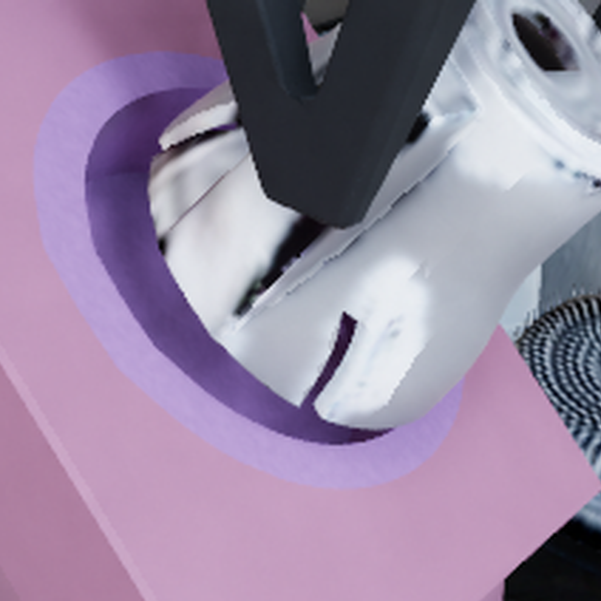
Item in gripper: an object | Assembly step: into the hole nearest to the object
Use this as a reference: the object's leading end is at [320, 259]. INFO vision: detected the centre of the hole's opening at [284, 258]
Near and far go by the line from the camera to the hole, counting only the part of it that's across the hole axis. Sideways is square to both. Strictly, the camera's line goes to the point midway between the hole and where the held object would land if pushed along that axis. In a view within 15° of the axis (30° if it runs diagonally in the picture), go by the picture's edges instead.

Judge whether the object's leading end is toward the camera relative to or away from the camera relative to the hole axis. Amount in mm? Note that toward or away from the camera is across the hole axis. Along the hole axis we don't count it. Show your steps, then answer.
Leading end at [320, 259], hole at [284, 258]
Gap along the axis ≈ 1.5 mm
Pushed straight in, it lands at [315, 264]
Its miss has a component of 18.3 px away from the camera
Scale that way ≈ 3.75 px/mm
Offset = 18.3 / 3.75 = 4.9 mm
Final answer: away, 4.9 mm

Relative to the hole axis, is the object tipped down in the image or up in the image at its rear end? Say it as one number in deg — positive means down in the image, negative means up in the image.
1

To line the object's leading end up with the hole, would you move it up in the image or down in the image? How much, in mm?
up, 4.4 mm

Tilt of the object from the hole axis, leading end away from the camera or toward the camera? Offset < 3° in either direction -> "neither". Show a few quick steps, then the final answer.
If it were straight, the object would be seen about 51° from end-on
It's seen about 51° from end-on
Its rear end leans 51 - 51 = 0°
Final answer: neither
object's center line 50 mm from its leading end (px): [527, 76]
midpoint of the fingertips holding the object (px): [436, 181]
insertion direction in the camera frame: [-0.64, 0.43, 0.64]
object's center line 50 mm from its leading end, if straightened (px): [520, 71]
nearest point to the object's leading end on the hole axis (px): [289, 253]
